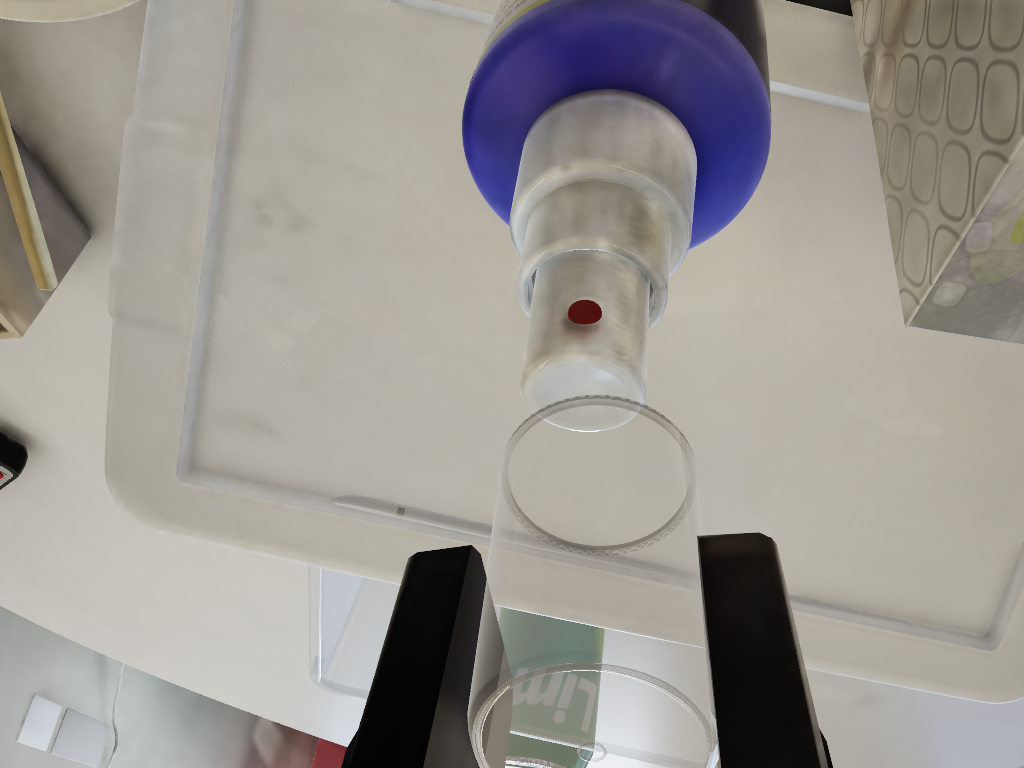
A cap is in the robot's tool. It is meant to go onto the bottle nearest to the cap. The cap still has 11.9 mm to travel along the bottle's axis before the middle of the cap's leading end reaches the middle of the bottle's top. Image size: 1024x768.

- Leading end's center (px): (597, 477)
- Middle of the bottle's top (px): (581, 397)
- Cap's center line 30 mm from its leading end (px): (593, 683)
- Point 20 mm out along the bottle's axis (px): (563, 534)
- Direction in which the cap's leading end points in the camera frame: [0.10, -0.52, 0.85]
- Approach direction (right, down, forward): [0.15, -0.76, 0.63]
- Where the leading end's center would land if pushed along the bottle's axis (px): (606, 399)
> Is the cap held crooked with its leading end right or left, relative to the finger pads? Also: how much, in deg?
Left, 1°
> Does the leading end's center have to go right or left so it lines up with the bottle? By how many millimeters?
Left, 3.1 mm
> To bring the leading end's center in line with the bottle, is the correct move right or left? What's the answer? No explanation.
Left
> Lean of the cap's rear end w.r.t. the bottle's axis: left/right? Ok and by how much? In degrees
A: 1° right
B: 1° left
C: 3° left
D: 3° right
D
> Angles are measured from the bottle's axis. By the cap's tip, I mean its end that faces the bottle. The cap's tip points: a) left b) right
a
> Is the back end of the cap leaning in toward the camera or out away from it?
toward
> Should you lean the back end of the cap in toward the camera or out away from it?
away
